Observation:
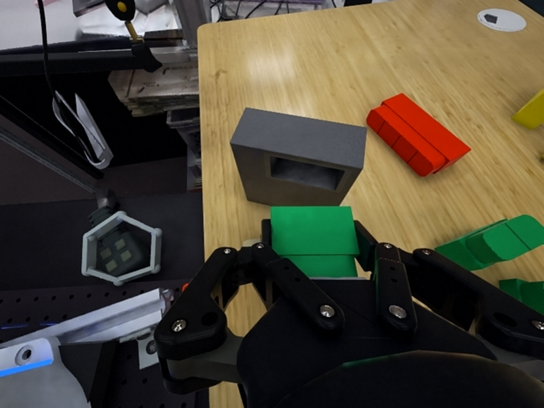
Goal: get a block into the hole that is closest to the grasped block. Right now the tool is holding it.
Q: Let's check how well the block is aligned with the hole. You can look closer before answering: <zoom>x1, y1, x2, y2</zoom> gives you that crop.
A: <zoom>210, 100, 420, 310</zoom>
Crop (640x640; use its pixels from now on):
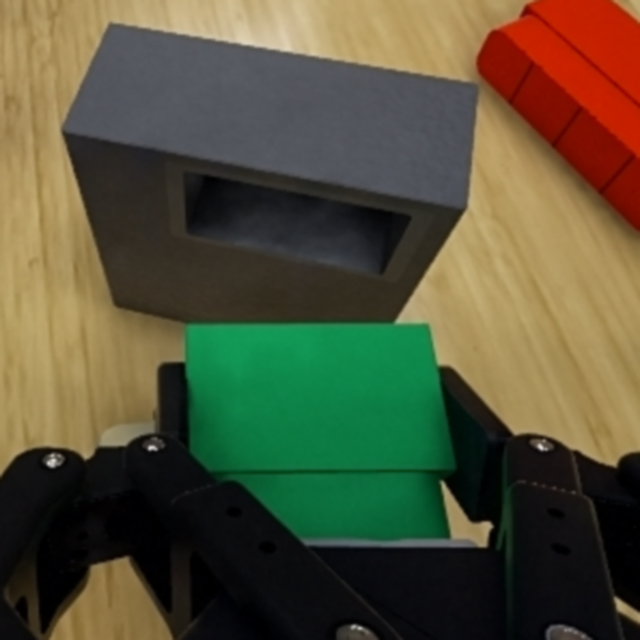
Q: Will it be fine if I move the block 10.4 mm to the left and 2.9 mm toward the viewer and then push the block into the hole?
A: Not yet. Tilt the block's back end 15 degrees to the left, pivoting on its leading end. Then make that move, and push it straight in.
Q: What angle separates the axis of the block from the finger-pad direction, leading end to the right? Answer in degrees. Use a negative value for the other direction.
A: -1
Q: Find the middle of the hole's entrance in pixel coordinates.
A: (288, 225)
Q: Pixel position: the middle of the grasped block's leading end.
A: (298, 348)
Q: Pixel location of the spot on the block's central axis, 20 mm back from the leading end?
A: (305, 418)
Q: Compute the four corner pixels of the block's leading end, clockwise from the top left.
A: (185, 323), (430, 323), (394, 369), (184, 370)
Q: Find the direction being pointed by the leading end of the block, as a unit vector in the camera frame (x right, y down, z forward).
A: [-0.01, -0.89, 0.46]
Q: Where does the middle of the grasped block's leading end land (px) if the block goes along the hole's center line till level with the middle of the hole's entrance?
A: (321, 238)
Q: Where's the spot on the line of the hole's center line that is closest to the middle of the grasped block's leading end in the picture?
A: (262, 336)
